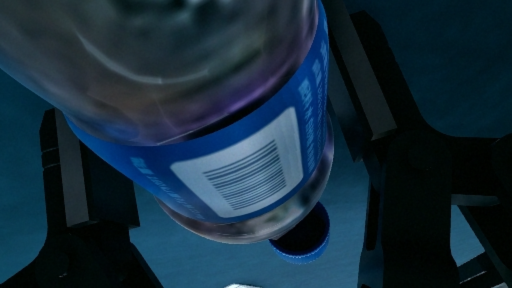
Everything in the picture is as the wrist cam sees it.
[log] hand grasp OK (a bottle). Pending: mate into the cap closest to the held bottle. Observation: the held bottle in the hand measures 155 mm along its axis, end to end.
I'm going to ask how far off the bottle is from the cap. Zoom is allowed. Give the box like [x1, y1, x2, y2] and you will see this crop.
[180, 48, 420, 288]
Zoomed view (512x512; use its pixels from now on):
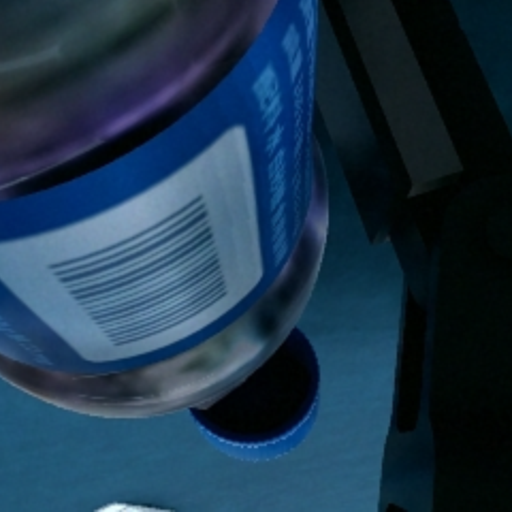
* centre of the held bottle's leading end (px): (193, 349)
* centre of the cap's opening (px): (248, 373)
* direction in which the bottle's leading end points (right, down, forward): [0.20, 0.50, 0.84]
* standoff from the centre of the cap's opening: 16.8 mm
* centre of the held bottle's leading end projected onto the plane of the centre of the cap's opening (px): (204, 377)

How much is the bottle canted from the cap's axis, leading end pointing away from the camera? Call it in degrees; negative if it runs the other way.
1

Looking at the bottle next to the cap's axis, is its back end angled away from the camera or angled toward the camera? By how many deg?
1° toward

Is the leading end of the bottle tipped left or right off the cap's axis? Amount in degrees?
1° right

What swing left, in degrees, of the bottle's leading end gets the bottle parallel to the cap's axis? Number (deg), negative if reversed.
1
